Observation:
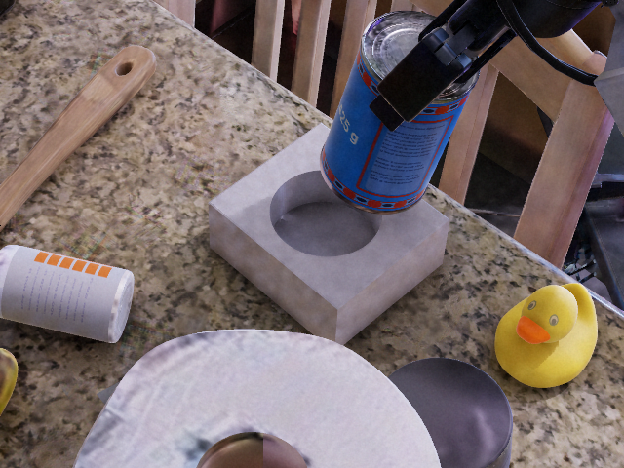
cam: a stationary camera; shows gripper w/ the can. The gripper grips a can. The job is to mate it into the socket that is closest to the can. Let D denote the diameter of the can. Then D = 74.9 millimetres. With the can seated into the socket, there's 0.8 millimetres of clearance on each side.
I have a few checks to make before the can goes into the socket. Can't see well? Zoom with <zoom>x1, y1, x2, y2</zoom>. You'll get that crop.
<zoom>140, 70, 490, 420</zoom>
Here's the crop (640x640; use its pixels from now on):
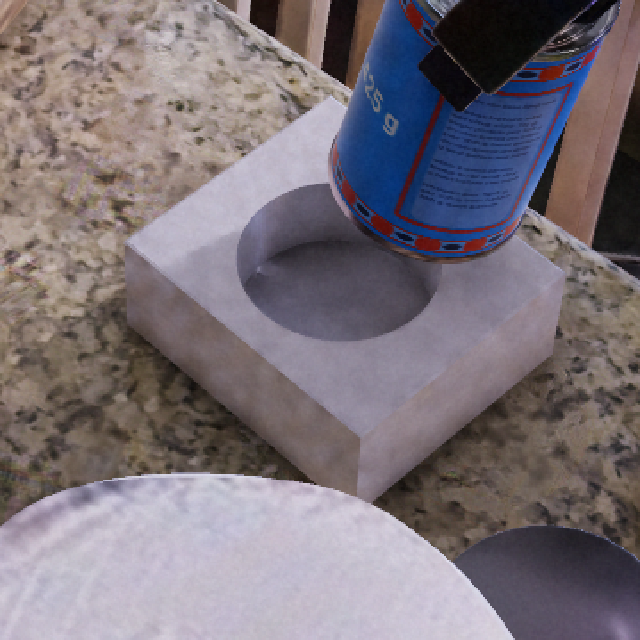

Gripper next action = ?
Swing the can's rear end 11.0 deg to the left, pivoting on its bottom. Move the can 30 mm to the left and 15 mm toward the viewer. Then push it straight in.

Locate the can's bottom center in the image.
(426, 182)

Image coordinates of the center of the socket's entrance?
(339, 259)

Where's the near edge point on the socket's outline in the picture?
(331, 340)

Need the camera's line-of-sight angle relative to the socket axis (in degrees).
39.6

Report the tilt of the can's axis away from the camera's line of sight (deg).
42.5

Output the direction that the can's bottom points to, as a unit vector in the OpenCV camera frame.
[-0.22, 0.59, 0.78]

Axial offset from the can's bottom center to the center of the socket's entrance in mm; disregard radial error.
30 mm

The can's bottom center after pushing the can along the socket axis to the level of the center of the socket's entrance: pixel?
(421, 235)

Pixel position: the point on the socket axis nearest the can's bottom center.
(342, 206)

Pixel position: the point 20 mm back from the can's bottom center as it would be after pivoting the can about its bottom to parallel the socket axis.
(430, 145)
